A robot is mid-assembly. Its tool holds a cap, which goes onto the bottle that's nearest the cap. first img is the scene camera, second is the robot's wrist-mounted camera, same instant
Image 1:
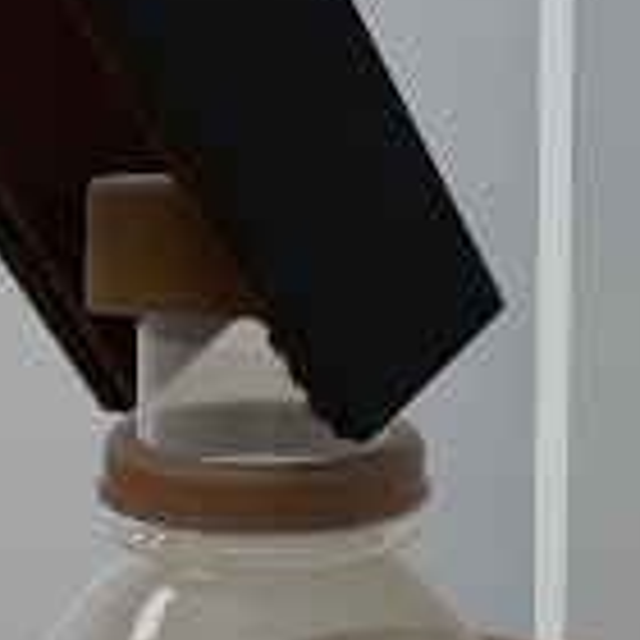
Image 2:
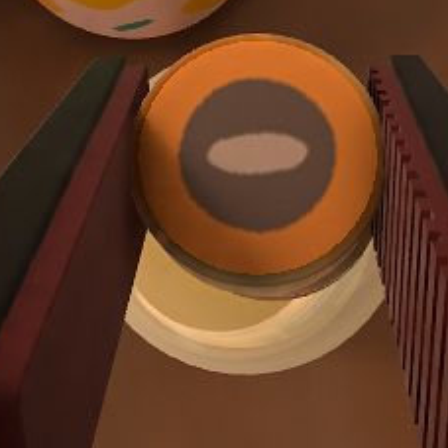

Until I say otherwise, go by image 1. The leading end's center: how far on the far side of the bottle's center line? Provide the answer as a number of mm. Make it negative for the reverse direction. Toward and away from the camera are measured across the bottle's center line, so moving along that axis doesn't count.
3

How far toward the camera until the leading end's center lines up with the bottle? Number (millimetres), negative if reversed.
3

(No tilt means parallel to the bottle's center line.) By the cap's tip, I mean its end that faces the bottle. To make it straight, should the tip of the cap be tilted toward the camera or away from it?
The tip should be tilted 8° away from the camera.
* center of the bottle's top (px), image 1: (264, 433)
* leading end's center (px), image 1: (242, 310)
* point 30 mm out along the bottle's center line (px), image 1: (265, 147)
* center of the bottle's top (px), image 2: (277, 184)
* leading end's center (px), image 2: (258, 174)
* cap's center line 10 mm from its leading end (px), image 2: (257, 159)
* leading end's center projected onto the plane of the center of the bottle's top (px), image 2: (250, 183)
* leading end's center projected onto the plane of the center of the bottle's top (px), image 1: (242, 425)
